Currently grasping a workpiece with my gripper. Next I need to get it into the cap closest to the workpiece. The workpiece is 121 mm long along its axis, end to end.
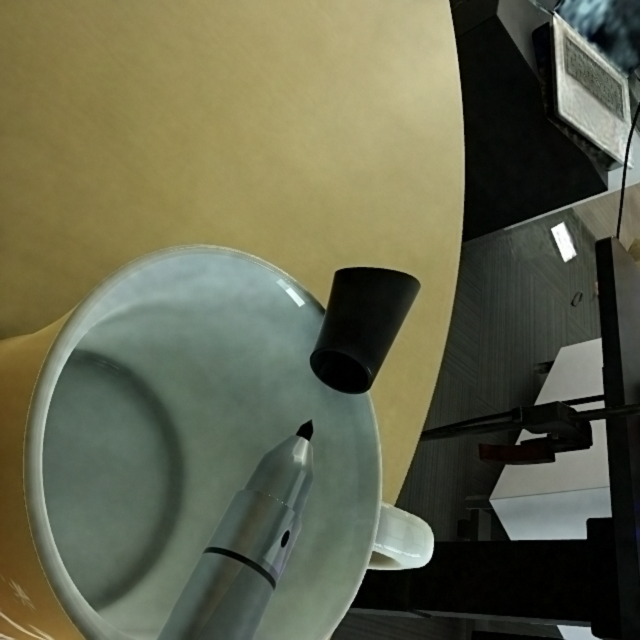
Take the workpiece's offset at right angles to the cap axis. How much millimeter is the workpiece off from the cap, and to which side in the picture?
0.8 mm to the left
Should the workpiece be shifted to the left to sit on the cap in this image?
No
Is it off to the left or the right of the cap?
left
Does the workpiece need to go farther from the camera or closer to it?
Closer to the camera, by 1.6 mm.
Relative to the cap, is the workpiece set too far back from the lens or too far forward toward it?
Too far back from the lens, 1.6 mm.
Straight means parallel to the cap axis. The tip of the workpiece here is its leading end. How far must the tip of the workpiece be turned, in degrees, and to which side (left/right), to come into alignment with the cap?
1.6 degrees, right
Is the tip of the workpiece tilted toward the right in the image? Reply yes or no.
no
